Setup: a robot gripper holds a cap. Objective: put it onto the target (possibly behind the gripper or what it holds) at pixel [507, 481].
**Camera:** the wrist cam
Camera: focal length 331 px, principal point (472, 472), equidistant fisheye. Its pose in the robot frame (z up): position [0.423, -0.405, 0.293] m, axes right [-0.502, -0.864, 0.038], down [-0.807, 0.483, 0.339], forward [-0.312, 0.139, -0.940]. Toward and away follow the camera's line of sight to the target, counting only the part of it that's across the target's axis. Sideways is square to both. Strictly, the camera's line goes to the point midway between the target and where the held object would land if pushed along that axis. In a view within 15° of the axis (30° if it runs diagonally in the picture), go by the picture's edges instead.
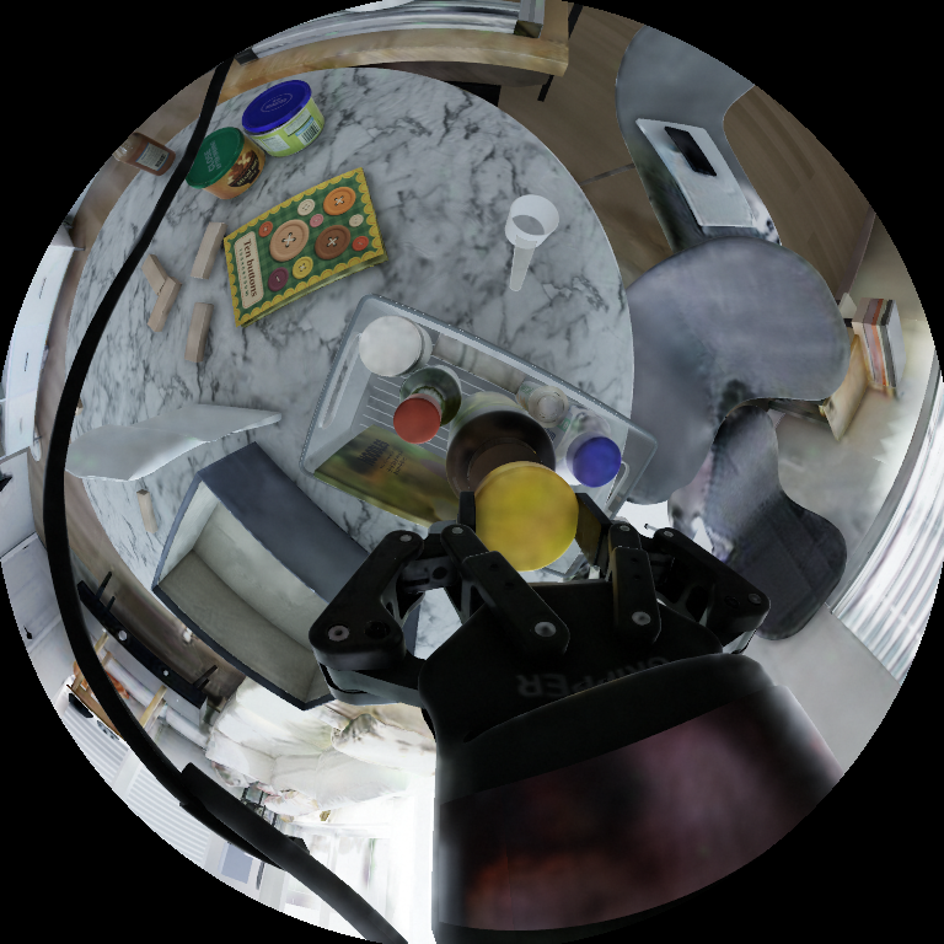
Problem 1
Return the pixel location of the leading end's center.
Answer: (521, 513)

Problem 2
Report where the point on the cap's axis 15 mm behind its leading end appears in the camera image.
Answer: (526, 523)

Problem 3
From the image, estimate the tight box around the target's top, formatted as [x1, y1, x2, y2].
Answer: [468, 442, 546, 516]

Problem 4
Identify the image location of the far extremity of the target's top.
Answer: (520, 513)

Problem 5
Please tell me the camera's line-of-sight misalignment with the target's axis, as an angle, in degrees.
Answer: 23 degrees

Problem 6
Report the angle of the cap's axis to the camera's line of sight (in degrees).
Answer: 22 degrees

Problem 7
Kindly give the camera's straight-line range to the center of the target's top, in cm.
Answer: 20.6 cm

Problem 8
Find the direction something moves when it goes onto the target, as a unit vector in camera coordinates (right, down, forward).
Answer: [-0.04, -0.34, 0.94]

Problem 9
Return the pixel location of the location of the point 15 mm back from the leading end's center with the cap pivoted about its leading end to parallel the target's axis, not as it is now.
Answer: (526, 527)

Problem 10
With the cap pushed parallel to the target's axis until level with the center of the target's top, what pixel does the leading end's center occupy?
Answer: (510, 485)

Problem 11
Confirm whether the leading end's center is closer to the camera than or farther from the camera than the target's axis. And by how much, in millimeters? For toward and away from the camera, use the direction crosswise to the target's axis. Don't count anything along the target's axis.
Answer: Farther, 3.5 mm

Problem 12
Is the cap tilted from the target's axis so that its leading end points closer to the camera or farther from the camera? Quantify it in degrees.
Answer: Farther, 7 degrees

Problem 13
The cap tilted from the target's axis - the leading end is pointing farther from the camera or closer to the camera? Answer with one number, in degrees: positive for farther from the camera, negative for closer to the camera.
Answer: 7

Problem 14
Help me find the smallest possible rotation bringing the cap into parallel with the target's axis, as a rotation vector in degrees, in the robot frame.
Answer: [-4, -7, 0]

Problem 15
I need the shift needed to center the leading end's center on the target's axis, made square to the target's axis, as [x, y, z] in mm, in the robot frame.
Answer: [3.5, 0.1, 0.0]

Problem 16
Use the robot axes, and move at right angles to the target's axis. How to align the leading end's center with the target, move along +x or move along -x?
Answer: +x
